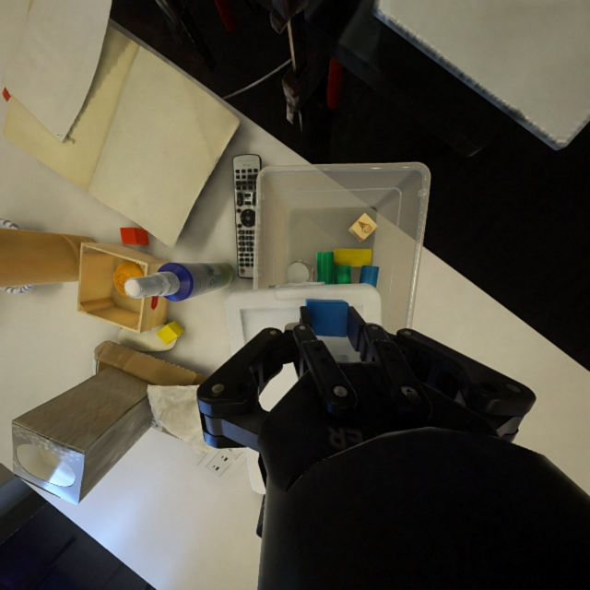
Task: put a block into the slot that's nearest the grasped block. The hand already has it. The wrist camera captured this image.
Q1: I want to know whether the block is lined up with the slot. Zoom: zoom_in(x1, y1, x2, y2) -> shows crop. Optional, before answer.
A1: zoom_in(260, 290, 370, 400)
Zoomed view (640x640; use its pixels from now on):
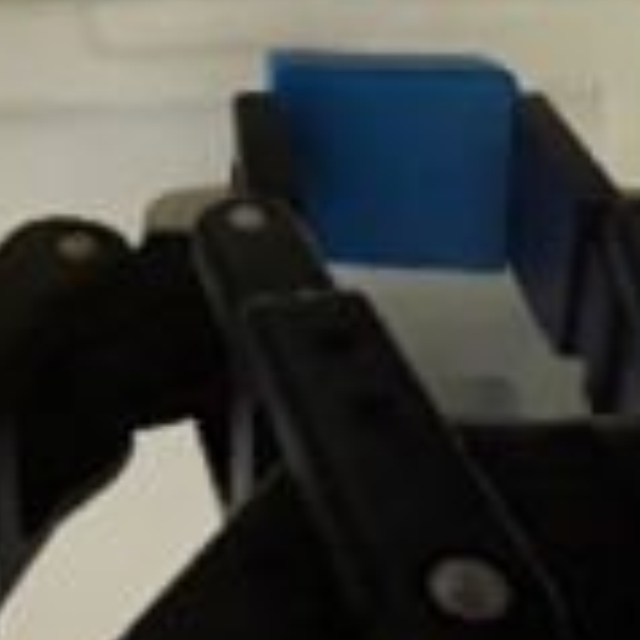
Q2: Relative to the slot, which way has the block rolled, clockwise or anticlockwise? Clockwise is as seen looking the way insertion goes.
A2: Clockwise
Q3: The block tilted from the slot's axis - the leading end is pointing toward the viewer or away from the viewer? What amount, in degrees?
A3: 2° toward
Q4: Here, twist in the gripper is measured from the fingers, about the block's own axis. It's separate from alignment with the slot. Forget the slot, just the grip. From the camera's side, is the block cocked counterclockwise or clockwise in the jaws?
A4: clockwise
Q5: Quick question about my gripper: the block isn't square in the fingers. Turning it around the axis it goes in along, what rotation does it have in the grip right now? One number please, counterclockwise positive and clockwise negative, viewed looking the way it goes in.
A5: -7°
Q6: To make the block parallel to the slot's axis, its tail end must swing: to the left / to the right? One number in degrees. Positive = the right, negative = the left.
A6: 0
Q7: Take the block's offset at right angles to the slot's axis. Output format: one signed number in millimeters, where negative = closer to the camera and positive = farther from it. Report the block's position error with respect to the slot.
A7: 5.1
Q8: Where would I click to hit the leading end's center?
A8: (375,251)
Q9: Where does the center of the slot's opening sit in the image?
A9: (414,405)
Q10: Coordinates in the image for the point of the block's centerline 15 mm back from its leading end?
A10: (380,155)
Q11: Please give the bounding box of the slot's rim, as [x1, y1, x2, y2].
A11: [283, 375, 554, 438]
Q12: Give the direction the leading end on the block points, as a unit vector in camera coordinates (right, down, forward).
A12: [-0.02, 0.99, 0.14]
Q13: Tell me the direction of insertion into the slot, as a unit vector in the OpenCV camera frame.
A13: [-0.01, 0.98, 0.18]
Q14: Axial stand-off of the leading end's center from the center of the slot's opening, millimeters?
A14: 21.9 mm
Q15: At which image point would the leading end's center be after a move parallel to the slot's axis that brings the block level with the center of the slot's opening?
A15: (370,384)
